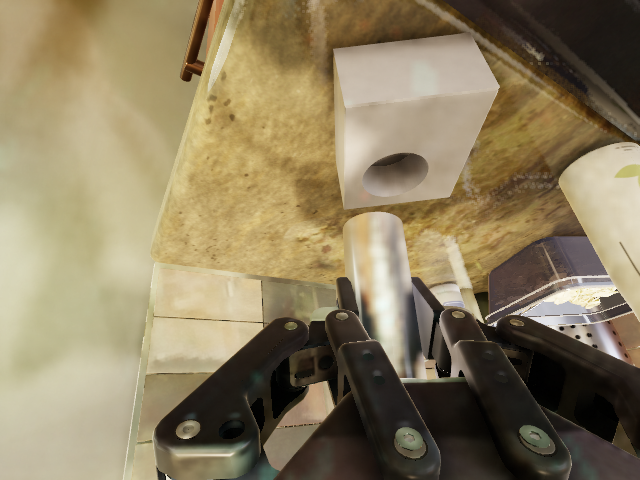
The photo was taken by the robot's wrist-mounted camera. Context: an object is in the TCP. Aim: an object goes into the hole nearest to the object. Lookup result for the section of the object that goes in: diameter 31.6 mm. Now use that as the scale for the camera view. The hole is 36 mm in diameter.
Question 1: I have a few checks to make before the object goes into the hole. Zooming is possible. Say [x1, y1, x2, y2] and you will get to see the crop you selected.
[220, 120, 500, 400]
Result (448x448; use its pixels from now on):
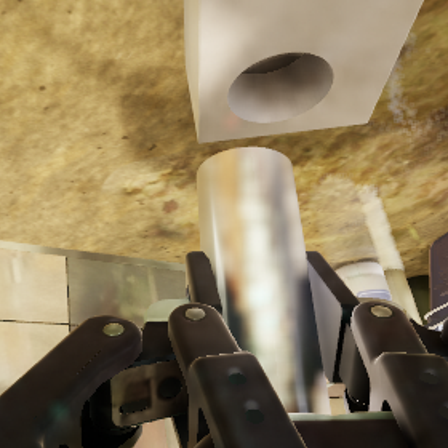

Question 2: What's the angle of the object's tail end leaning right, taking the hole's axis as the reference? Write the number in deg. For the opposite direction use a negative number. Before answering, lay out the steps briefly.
Leading end at [243, 171]
50 mm back along its center line: [259, 322]
If it were straight, that would be at [274, 320]
The difference has a component of 15.3 px left
At about 3.53 px/mm, that's 15.3 / 3.53 = 4.3 mm
Its tail end leans asin(4.3 / 50) = 5° that way, so its leading end points right
=> -5

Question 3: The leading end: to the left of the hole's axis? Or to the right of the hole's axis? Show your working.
Leading end at [243, 171], hole at [279, 90]
Gap along the axis ≈ 24.7 mm
Pushed straight in, it lands at [231, 111]
Its miss has a component of 52.4 px left
Scale that way ≈ 2.97 px/mm
Offset = 52.4 / 2.97 = 17.6 mm
=> left

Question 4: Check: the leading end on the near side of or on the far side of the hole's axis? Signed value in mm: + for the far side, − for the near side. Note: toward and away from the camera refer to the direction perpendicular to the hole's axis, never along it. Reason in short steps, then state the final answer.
Leading end at [243, 171], hole at [279, 90]
Gap along the axis ≈ 24.7 mm
Pushed straight in, it lands at [231, 111]
Its miss has a component of 8.3 px to the far side
Scale that way ≈ 1.74 px/mm
Offset = 8.3 / 1.74 = 4.8 mm
=> 4.8
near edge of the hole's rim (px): [274, 55]
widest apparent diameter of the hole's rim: 110 px
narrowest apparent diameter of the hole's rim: 64 px
